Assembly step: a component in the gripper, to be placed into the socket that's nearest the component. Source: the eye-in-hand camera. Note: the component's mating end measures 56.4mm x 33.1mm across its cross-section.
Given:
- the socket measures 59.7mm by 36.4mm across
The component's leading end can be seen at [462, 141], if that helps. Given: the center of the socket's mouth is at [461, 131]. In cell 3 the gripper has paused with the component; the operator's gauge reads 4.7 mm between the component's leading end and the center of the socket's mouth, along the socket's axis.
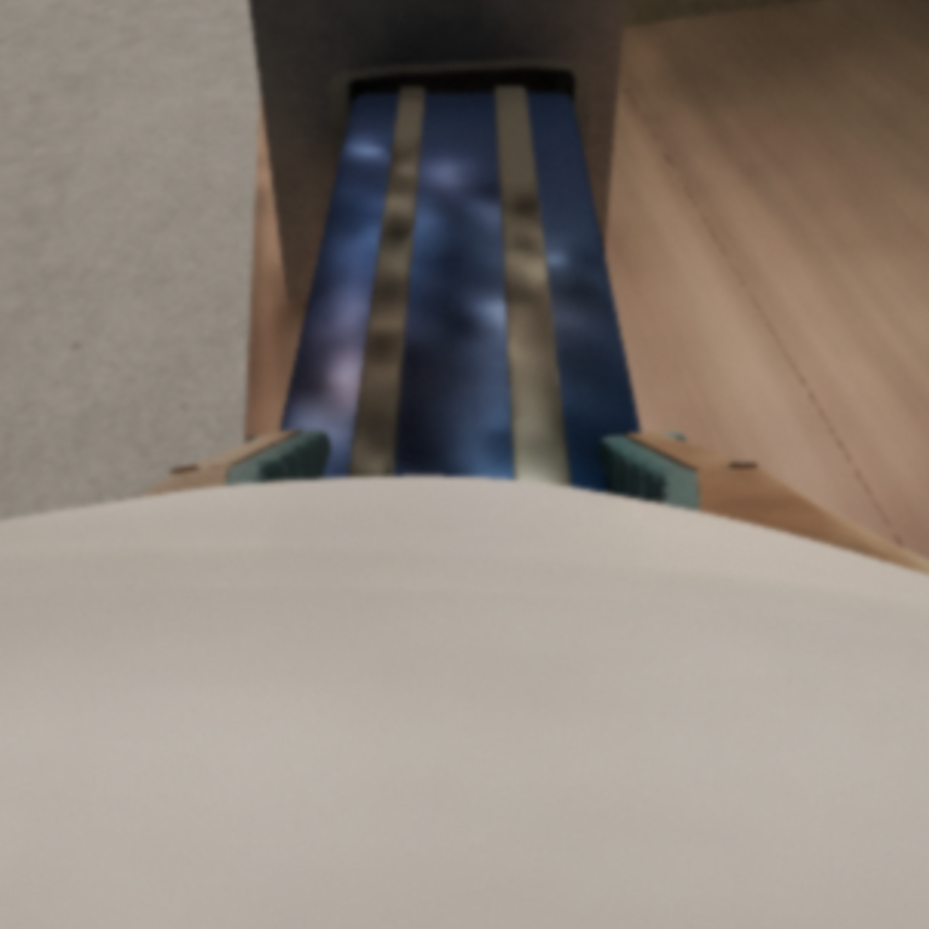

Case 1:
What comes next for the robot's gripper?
Tilt the component's rear end 5° to the right and 4° away from the viewer, pivoting on its leading end. Then guide it straight in.

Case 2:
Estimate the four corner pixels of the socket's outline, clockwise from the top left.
[344, 76], [576, 65], [569, 183], [353, 194]

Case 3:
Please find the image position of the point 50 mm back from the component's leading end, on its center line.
[461, 248]

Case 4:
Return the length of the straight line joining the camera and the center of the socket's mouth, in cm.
27.6 cm

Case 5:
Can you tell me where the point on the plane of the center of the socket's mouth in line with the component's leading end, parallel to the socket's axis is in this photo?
[461, 132]

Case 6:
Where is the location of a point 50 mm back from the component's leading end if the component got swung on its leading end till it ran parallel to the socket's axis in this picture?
[482, 257]
